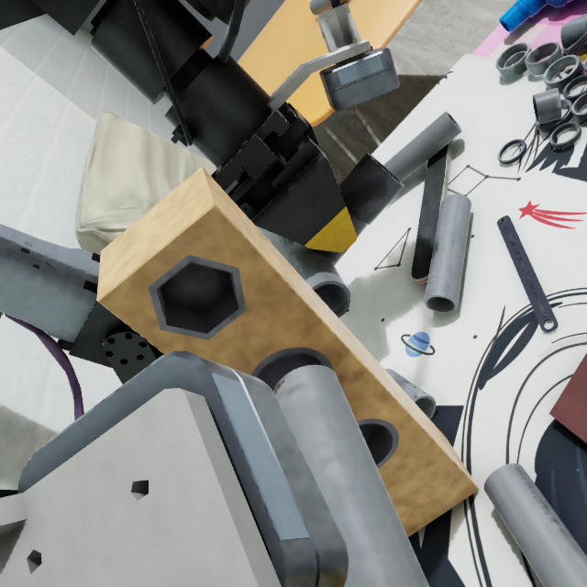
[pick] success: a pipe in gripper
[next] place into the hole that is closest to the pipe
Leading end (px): (305, 388)
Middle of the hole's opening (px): (291, 383)
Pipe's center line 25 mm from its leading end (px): (324, 439)
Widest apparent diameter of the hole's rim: 75 px
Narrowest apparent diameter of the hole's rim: 56 px
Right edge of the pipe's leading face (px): (336, 376)
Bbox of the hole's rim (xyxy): [254, 353, 327, 412]
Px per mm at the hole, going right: 2.5
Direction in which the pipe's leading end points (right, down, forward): [-0.27, -0.62, 0.73]
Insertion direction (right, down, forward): [-0.24, -0.51, 0.83]
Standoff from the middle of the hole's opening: 8.2 mm
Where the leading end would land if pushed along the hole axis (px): (300, 375)
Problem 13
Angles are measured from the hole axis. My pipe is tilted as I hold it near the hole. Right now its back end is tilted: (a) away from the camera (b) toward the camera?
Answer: a
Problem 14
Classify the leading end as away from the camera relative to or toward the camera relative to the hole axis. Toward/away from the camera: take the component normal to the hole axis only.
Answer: Toward
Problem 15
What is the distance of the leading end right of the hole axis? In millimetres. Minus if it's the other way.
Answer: 4.7
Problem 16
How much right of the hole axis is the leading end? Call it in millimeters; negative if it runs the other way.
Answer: 4.7
